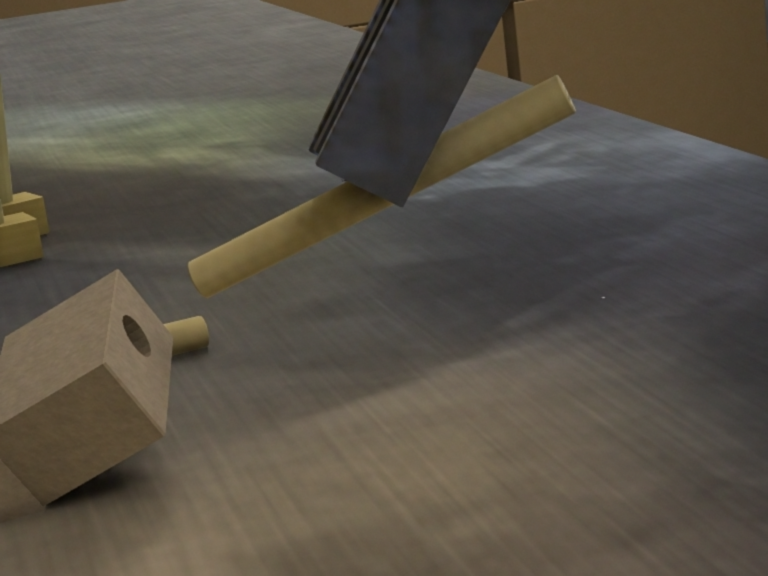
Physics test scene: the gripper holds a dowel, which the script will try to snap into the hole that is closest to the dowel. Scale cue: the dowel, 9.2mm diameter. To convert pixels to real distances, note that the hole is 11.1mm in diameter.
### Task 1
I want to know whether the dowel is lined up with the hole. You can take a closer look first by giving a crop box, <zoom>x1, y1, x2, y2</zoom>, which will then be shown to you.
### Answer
<zoom>40, 140, 350, 450</zoom>
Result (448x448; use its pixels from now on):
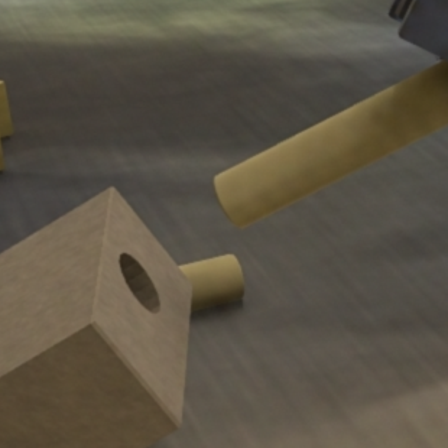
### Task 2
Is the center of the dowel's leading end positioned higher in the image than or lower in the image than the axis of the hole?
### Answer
higher
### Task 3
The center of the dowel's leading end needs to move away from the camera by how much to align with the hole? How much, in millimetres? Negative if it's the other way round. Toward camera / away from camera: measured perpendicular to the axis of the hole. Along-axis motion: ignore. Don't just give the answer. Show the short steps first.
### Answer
Leading end at (227, 203), hole at (139, 283)
Gap along the axis ≈ 21.4 mm
Pushed straight in, it lands at (115, 269)
Its miss has a component of 13.6 px towards the camera
Scale that way ≈ 2.11 px/mm
Offset = 13.6 / 2.11 = 6.4 mm
Answer: 6.4
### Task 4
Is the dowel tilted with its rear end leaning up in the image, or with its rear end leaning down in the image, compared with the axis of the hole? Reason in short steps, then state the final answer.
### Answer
Leading end at (227, 203)
30 mm back along its center line: (394, 118)
If it were straight, that would be at (388, 107)
The difference has a component of 13.0 px down in the image
At about 6.49 px/mm, that's 13.0 / 6.49 = 2.0 mm
Its rear end leans asin(2.0 / 30) = 4° that way, so its leading end points up in the image
Answer: down
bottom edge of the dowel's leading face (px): (241, 229)
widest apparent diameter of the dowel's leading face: 59 px
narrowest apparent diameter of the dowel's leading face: 17 px
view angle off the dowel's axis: 73 degrees
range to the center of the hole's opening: 40.2 cm
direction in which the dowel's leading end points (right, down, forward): [-0.88, 0.43, 0.19]
